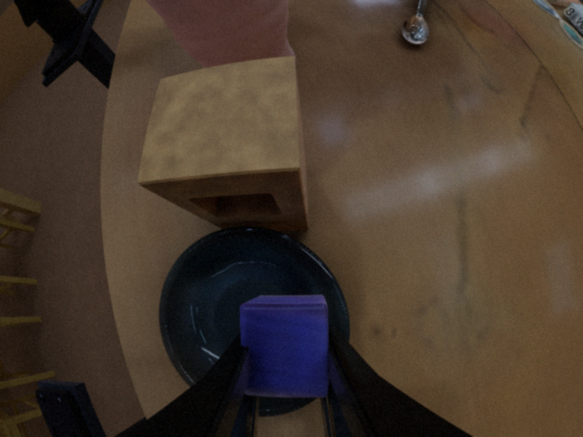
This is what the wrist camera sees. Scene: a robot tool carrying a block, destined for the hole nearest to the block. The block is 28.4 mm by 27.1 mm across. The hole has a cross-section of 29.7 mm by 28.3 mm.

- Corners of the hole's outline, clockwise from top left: (186, 198), (270, 193), (282, 214), (217, 217)
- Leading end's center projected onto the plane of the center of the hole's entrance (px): (284, 206)
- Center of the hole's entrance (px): (239, 207)

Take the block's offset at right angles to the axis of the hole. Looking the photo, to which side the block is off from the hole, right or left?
Right

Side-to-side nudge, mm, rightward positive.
-17 mm
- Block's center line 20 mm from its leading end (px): (288, 353)
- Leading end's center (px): (287, 299)
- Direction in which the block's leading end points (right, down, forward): [-0.02, -0.98, 0.19]
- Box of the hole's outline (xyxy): [186, 193, 282, 217]
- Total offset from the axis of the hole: 17 mm
